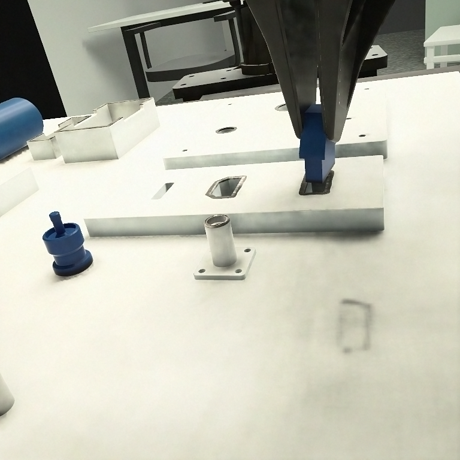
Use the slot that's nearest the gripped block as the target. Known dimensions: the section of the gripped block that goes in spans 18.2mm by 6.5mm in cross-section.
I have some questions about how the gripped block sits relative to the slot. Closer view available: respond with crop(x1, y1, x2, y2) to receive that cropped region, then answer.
crop(270, 70, 390, 190)
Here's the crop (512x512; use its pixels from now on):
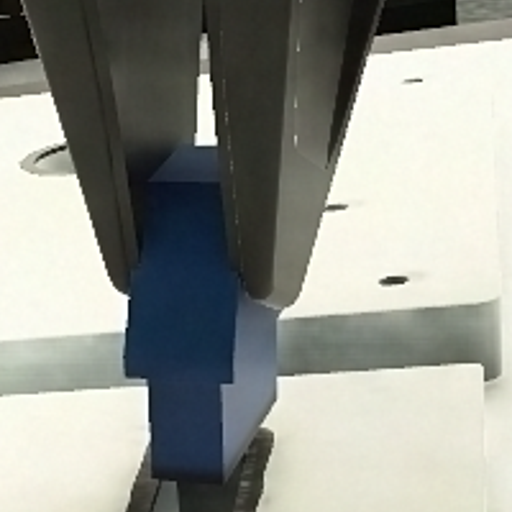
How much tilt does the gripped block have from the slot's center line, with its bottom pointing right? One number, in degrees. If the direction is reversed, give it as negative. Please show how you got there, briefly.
Bottom at [216, 437]
20 mm back along its center line: [209, 224]
If it were straight, that would be at [196, 221]
The difference has a component of 12.6 px right
At about 11.93 px/mm, that's 12.6 / 11.93 = 1.1 mm
Its top leans asin(1.1 / 20) = 3° that way, so its bottom points left
Final answer: -3
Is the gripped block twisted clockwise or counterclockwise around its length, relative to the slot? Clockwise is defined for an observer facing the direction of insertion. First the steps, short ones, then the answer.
Across its bottom, its midline runs from [181, 435] to [252, 440]
Matched to the slot, that would run from [180, 437] to [253, 437]
So it's rolled about 10° clockwise
Final answer: clockwise
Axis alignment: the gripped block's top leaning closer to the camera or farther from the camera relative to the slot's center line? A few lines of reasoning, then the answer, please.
If it were straight, the gripped block would be seen about 68° from end-on
It's seen about 65° from end-on
Its top leans 68 - 65 = 3° closer to the camera, so its bottom points farther from the camera
Final answer: closer
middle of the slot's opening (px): [200, 478]
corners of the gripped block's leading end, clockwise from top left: [210, 394], [278, 398], [223, 485], [151, 479]
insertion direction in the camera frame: [0.17, 0.87, 0.46]
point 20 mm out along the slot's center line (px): [179, 264]
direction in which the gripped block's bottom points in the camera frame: [0.13, 0.85, 0.52]
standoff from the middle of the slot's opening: 3.0 mm
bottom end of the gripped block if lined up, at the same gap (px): [197, 447]
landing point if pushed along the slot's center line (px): [219, 467]
